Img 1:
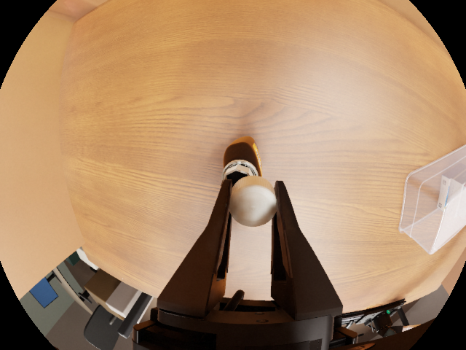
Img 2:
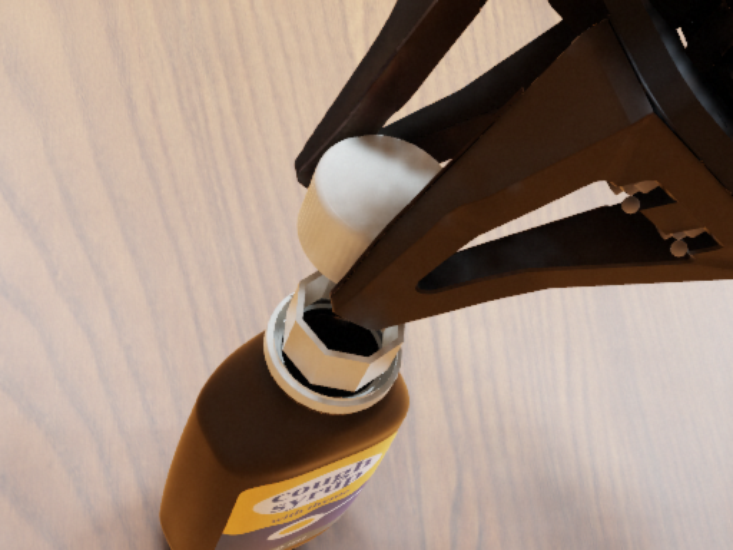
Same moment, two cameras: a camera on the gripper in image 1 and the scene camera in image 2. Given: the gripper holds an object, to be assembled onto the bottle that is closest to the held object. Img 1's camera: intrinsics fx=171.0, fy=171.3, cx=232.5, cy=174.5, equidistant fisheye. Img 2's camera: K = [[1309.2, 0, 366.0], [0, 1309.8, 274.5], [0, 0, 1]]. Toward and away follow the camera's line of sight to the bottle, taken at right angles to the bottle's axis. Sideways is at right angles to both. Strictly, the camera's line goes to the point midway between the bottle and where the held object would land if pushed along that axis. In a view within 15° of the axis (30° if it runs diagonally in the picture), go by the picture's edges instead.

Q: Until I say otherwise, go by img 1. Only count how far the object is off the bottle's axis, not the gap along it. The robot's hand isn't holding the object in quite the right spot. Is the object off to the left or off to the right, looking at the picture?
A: It's off to the right.
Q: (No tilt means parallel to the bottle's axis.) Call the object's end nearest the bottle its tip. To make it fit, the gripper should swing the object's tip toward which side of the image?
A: Right
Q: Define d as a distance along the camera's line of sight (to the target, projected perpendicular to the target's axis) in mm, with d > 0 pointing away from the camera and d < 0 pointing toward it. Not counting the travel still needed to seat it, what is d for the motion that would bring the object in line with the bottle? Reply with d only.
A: -1.3
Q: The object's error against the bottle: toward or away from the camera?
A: Away
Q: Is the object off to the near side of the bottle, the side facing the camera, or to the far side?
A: far
